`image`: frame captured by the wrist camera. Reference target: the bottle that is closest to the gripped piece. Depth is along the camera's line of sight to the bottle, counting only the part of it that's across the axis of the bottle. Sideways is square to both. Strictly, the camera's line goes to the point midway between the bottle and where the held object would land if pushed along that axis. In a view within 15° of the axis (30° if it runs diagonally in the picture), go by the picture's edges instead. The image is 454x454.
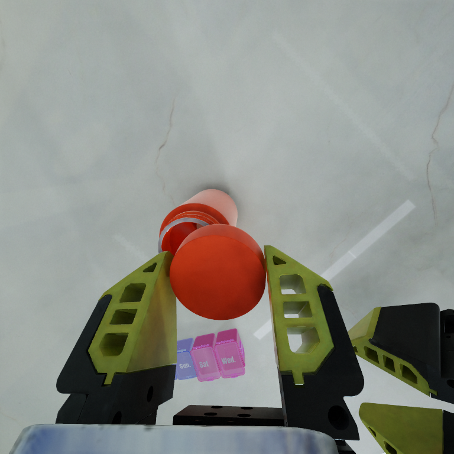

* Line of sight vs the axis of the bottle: 25°
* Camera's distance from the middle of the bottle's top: 15.0 cm
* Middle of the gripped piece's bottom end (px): x=220, y=263
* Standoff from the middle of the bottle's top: 8.3 mm
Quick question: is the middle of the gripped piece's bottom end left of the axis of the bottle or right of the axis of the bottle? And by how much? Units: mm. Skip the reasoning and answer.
Right, 20.6 mm
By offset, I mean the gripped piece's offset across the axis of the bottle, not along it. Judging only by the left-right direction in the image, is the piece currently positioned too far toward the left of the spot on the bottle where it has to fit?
No
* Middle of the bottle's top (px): x=189, y=250
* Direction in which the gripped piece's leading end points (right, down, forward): [0.10, -0.33, 0.94]
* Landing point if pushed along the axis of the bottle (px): x=222, y=258
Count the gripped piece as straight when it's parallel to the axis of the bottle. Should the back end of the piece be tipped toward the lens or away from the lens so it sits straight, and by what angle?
Toward the lens, 4°
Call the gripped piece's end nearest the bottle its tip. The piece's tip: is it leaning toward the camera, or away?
toward
